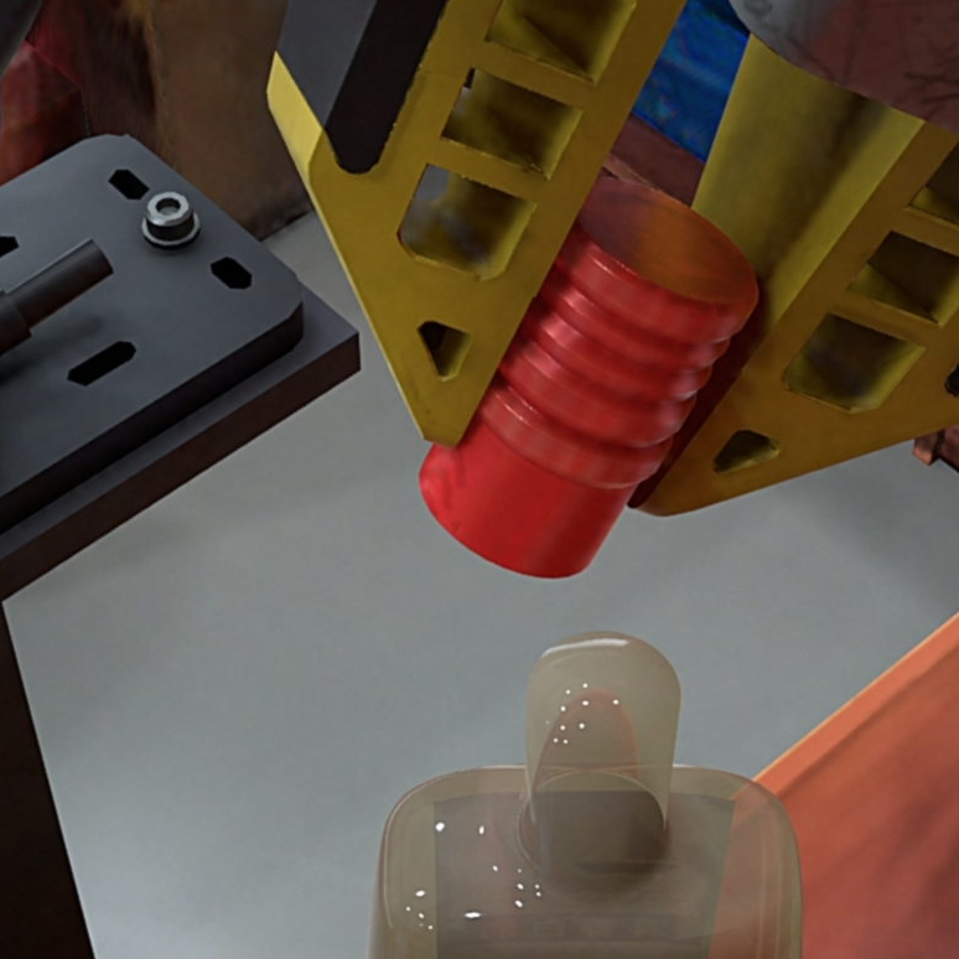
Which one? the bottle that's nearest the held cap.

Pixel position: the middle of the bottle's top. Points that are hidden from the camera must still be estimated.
(604, 692)
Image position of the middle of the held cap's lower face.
(505, 516)
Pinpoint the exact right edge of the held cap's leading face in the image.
(592, 553)
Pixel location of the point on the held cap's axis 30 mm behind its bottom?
(633, 291)
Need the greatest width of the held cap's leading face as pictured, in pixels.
195 px
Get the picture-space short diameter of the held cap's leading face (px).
100 px
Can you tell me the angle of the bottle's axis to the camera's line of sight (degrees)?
35°
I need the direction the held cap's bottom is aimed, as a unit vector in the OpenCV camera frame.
[-0.43, 0.72, 0.54]
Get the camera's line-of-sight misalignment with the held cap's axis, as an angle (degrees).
59°
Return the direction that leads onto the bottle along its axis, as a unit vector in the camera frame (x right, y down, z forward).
[-0.02, 0.59, 0.81]
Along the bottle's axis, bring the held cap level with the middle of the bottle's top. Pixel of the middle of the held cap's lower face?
(501, 715)
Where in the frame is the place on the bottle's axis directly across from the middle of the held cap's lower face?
(620, 492)
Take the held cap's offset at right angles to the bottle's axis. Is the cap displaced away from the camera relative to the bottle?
No
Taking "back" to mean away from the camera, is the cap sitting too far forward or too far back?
too far forward
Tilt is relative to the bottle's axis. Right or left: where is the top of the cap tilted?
right
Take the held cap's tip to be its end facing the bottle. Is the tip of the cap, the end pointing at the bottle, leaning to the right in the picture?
No
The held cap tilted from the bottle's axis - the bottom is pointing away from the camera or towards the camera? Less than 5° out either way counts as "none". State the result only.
Towards
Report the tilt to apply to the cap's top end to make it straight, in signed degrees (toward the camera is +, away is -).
+18°
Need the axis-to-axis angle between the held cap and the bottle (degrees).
29°
